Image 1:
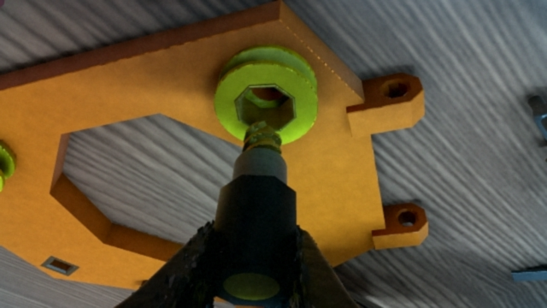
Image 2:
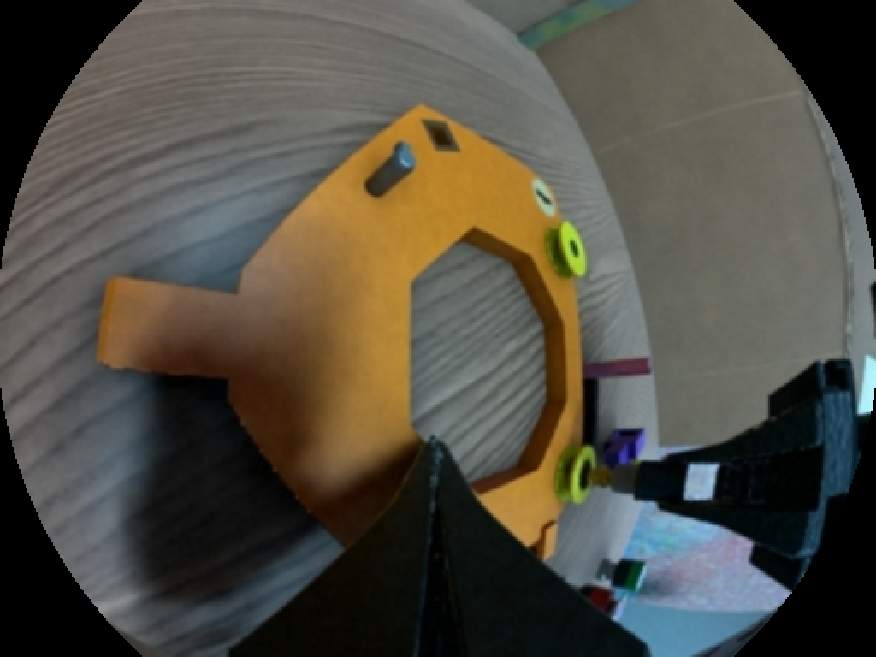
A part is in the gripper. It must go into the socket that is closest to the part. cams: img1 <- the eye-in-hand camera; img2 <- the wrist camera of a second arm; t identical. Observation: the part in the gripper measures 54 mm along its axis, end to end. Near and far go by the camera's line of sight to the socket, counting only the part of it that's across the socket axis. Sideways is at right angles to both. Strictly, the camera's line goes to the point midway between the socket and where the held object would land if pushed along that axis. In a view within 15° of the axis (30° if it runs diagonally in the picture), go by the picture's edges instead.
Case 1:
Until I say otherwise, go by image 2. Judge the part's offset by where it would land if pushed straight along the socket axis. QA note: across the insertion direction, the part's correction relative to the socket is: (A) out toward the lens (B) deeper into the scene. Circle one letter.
B
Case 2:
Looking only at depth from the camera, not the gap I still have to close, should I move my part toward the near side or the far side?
Toward the far side.
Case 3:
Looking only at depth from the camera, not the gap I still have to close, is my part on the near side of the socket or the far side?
It's on the near side.
